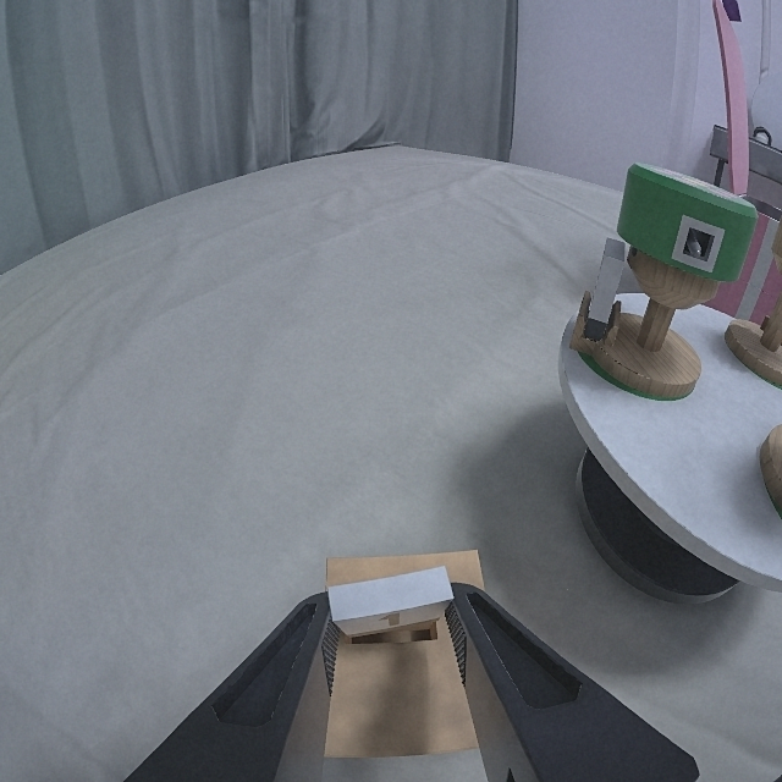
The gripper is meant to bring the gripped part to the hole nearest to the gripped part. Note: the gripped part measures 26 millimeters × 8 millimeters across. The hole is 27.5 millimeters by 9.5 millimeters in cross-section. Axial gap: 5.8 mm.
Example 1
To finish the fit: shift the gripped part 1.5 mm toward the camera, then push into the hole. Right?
No. Swing the gripped part's top 9° away from the camera, pivoting on its lower end. Twist it 8° clockwise, as seen from its top. Then make that move, and push it straight in.

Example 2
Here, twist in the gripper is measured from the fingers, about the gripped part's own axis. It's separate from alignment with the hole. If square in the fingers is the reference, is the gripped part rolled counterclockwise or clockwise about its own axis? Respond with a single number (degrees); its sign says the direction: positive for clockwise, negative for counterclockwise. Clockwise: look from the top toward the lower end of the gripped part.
-8

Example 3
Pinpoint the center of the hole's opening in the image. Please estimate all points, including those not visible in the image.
(390, 628)

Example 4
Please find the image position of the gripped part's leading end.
(391, 618)

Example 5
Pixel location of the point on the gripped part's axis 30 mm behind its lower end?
(390, 598)

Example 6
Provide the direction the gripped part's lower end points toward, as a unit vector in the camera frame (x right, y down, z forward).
[0.01, 0.65, 0.76]

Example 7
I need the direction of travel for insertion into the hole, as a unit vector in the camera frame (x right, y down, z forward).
[0.01, 0.76, 0.65]

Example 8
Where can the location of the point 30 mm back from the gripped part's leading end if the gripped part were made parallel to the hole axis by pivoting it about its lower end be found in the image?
(390, 579)

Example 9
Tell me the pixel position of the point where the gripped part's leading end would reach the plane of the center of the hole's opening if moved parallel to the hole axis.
(391, 623)

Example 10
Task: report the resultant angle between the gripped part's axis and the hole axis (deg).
9°

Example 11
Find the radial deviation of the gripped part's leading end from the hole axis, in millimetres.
1.6 mm
